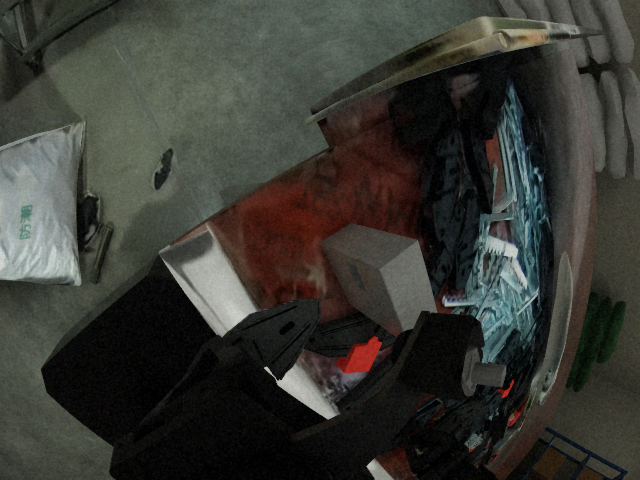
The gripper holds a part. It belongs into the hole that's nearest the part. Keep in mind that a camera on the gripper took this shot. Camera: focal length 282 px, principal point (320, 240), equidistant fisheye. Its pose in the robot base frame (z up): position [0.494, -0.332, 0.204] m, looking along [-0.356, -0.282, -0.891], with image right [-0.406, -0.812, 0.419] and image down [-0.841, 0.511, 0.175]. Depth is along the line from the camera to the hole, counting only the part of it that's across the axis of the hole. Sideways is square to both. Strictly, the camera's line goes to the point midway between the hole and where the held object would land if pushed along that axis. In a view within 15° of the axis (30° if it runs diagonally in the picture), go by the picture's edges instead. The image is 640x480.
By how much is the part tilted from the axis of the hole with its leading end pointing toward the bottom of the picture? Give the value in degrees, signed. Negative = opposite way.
-7.3
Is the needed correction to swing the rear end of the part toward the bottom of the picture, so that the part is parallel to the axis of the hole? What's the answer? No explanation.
no
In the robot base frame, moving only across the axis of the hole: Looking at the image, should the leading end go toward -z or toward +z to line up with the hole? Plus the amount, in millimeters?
+z, 5 mm
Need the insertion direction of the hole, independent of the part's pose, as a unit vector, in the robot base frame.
[0.00, -1.00, 0.00]
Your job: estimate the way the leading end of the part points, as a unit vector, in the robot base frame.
[0.04, -0.98, -0.18]
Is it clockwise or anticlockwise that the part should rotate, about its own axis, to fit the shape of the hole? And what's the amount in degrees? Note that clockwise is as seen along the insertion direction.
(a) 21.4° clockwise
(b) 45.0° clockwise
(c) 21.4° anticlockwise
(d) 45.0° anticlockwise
a
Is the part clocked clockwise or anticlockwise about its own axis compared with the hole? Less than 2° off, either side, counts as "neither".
anticlockwise
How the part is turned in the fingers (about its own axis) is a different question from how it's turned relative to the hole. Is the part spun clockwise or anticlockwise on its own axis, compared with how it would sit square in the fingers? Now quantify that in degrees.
anticlockwise, 19.5°
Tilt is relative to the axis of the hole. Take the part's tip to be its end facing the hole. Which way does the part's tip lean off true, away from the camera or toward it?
Away
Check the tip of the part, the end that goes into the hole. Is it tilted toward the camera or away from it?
Away from it
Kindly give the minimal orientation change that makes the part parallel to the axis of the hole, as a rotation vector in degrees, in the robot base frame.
[-10, 0, -2]
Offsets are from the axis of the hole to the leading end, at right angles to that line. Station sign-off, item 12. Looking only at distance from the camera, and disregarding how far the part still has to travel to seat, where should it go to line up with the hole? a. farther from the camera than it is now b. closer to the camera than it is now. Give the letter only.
b
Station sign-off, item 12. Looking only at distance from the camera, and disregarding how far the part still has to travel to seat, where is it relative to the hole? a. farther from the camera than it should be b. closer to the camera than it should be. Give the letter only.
a
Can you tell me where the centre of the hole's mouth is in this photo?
(356, 276)
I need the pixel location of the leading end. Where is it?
(317, 300)
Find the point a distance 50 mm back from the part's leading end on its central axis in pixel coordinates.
(262, 348)
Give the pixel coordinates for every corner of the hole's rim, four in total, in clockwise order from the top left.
(345, 261), (355, 265), (366, 292), (357, 286)
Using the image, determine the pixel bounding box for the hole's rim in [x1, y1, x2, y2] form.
[345, 261, 366, 292]
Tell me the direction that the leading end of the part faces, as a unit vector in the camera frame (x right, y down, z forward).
[0.71, -0.57, 0.42]
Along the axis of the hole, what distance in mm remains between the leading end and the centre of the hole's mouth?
31 mm
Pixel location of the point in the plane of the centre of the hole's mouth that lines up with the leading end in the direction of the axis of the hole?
(353, 275)
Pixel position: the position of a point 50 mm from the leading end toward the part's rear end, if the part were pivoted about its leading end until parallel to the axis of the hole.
(256, 340)
